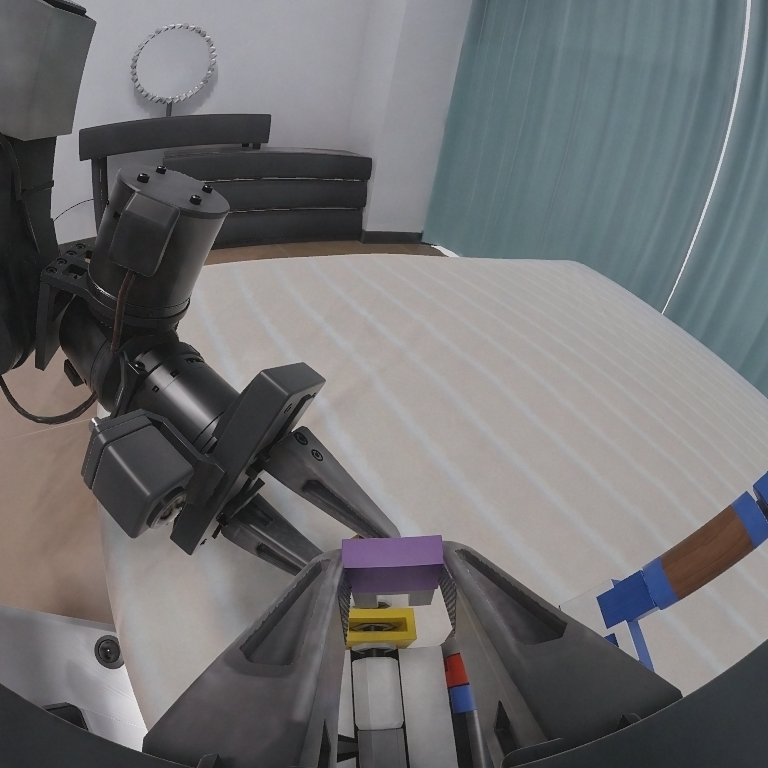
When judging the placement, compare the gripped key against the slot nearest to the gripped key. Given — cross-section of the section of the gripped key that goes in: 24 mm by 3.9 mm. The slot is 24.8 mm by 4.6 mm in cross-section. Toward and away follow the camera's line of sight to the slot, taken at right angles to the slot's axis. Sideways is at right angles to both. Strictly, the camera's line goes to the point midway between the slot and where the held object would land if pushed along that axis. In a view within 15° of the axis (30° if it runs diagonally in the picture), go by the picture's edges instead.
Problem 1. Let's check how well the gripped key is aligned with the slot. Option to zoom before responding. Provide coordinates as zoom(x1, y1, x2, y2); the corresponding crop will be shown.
zoom(300, 540, 470, 710)
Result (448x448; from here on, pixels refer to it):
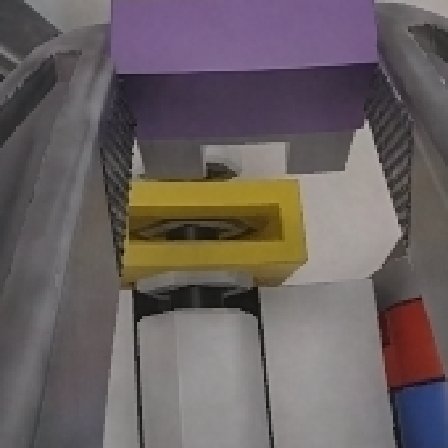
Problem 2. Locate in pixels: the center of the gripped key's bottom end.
(245, 170)
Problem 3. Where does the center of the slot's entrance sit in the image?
(206, 224)
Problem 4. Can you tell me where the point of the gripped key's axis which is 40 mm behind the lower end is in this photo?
(243, 42)
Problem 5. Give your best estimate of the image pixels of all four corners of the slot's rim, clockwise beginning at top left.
(127, 206), (280, 204), (284, 240), (129, 243)
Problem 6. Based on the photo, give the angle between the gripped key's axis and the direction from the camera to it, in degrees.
17.4°
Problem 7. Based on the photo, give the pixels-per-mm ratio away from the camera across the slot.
5.7
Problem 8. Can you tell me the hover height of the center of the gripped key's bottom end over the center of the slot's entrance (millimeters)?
38.6 mm
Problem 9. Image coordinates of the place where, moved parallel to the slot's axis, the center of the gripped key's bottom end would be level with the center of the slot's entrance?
(198, 242)
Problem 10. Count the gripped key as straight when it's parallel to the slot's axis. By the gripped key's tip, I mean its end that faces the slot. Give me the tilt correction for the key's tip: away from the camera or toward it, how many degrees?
Toward the camera, 6.7°
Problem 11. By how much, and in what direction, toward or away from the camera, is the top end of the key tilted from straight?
6.7° toward the camera
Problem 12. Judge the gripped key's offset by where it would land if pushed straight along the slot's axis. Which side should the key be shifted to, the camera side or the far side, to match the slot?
The far side, 3.4 mm.
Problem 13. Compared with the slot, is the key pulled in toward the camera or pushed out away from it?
Pulled in
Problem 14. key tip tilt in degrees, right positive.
9.2
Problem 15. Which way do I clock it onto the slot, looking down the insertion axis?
Counterclockwise
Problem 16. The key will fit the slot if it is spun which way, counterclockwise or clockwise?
counterclockwise
